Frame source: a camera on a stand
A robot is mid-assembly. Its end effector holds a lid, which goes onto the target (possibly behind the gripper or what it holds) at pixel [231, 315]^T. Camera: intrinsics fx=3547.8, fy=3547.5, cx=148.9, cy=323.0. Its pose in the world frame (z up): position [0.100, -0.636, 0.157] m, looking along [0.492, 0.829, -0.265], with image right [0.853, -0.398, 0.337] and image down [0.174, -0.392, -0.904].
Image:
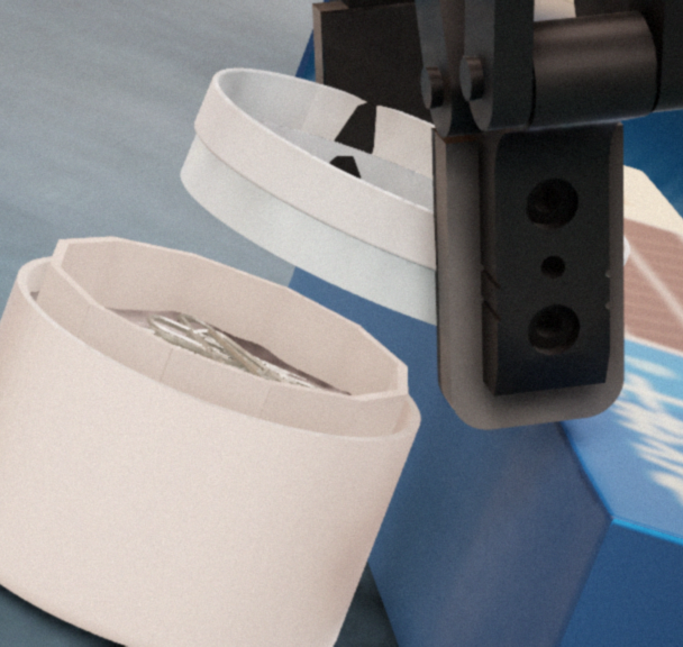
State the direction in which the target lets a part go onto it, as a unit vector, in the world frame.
[0.00, 0.00, -1.00]
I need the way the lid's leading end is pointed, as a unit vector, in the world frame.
[-0.04, 0.00, -1.00]
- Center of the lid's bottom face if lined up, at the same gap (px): x=268, y=218
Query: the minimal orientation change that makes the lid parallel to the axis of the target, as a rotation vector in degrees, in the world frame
[0, -2, 0]
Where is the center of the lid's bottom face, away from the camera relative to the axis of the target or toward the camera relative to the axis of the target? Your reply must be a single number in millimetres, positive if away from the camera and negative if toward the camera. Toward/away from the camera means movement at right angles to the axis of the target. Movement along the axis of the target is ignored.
4.6
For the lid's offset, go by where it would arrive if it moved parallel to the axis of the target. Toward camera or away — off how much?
4.6 mm away from the camera.
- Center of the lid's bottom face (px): x=382, y=253
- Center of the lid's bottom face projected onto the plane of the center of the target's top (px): x=345, y=349
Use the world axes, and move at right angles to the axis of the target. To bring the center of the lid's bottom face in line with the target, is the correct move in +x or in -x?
-x
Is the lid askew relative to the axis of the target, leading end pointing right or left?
Left
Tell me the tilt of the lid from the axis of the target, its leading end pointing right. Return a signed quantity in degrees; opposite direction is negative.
-2.0
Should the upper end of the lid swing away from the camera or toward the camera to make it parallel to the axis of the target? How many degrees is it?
1.0 degrees toward
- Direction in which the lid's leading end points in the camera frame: [-0.37, 0.89, 0.25]
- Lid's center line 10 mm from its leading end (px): x=412, y=184
